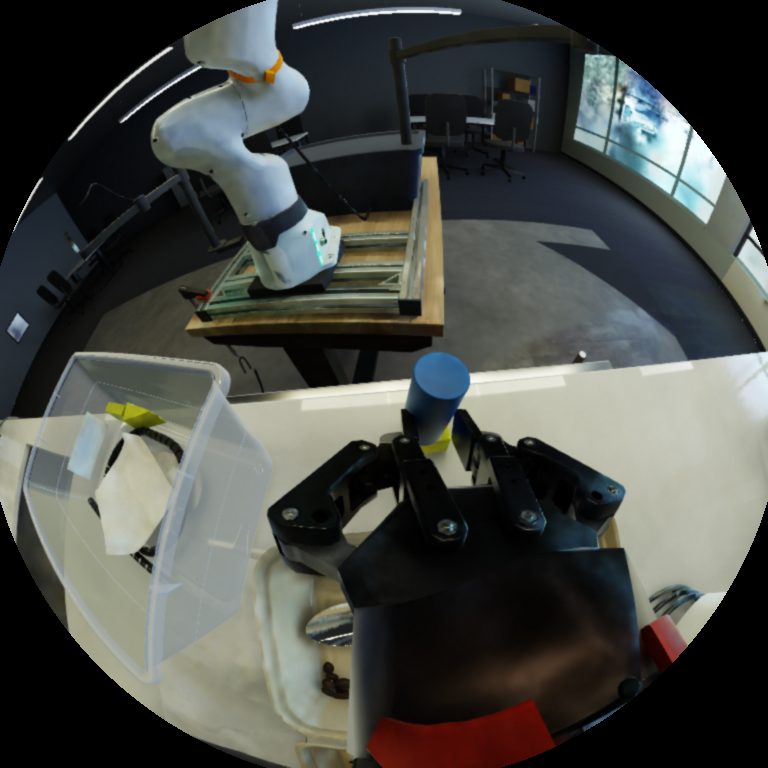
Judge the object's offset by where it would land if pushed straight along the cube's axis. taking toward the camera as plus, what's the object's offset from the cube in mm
+3.8 mm

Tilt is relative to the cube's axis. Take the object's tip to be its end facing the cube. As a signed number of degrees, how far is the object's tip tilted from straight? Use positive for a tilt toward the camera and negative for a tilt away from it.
+4.0°

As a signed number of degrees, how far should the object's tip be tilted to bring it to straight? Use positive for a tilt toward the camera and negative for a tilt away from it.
-4.0°

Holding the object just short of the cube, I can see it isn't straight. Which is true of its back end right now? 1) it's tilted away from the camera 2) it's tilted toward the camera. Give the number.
1

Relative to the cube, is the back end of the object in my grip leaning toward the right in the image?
Yes

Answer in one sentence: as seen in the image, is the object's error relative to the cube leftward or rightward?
Its error is leftward.

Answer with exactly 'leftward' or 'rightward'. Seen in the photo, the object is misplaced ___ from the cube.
leftward

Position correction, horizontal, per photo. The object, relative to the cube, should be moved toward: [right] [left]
Right
